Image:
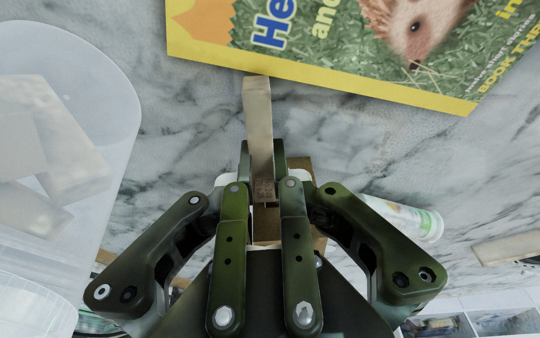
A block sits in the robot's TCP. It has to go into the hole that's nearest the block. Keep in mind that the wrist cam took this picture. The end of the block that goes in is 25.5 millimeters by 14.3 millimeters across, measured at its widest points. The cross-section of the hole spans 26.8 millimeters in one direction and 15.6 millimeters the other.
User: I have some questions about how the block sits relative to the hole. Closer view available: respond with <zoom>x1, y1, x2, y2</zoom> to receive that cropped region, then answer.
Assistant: <zoom>160, 50, 360, 250</zoom>
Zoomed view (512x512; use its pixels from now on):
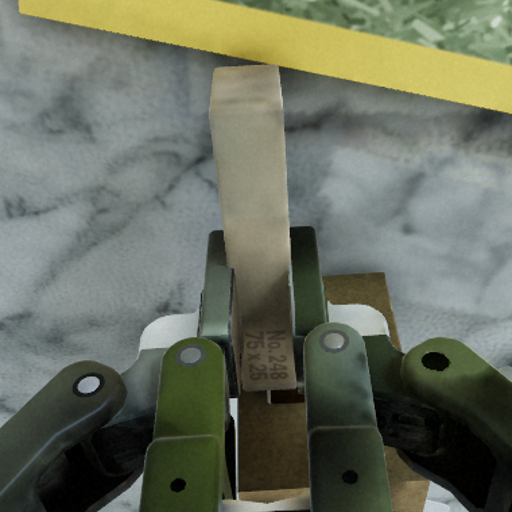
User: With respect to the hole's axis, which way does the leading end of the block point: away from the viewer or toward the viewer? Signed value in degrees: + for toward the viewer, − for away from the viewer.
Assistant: 8
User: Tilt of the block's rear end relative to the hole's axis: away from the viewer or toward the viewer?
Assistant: away
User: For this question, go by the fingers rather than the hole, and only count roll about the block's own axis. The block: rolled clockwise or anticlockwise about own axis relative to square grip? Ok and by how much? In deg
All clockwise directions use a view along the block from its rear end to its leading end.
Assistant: anticlockwise, 1°
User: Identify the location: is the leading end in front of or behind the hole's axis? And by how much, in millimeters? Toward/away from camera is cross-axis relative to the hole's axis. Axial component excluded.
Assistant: behind, 0.4 mm
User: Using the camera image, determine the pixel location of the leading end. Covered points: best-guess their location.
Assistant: (268, 358)
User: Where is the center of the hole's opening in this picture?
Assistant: (294, 363)
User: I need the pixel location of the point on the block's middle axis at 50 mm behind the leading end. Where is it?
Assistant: (254, 196)
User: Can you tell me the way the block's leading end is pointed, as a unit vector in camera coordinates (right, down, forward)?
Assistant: [0.05, 0.78, 0.62]
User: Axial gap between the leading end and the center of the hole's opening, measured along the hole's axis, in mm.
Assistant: 2.6 mm
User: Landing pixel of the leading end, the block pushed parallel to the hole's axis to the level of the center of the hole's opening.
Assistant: (269, 364)
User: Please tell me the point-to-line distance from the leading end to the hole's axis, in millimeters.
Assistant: 6.9 mm
